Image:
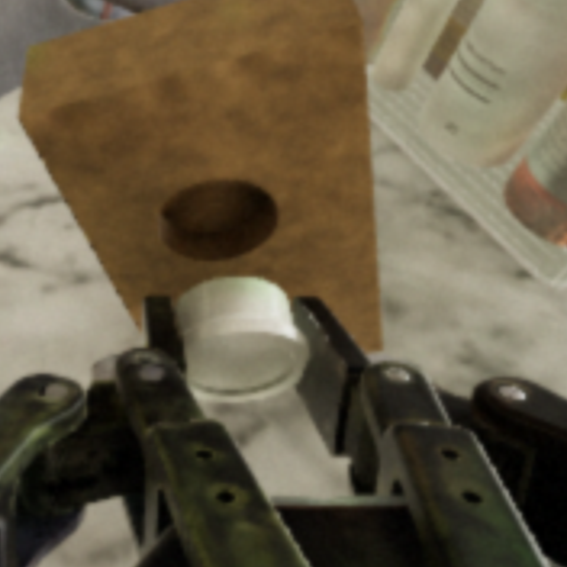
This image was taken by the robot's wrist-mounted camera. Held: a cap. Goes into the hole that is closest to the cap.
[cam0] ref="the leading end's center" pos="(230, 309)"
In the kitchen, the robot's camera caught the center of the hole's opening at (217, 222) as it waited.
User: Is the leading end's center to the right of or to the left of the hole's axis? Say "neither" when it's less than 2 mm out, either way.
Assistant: neither
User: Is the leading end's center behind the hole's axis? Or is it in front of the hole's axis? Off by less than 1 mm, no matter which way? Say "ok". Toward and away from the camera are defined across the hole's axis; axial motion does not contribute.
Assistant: Behind
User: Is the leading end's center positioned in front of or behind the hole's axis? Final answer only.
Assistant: Behind
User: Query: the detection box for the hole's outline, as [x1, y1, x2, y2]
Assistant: [156, 179, 278, 260]
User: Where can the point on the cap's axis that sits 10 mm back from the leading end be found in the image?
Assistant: (235, 344)
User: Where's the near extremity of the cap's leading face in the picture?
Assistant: (225, 276)
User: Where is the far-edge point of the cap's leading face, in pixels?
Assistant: (234, 339)
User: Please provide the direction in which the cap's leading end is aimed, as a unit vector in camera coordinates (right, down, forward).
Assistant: [-0.02, -0.76, 0.65]
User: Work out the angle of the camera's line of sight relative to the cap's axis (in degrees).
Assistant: 57
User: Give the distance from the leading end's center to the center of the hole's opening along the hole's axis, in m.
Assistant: 0.017
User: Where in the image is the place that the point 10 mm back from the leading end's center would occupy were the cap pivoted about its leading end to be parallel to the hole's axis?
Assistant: (235, 344)
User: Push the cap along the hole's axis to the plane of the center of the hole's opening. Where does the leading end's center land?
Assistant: (222, 257)
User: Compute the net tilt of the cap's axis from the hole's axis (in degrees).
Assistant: 1
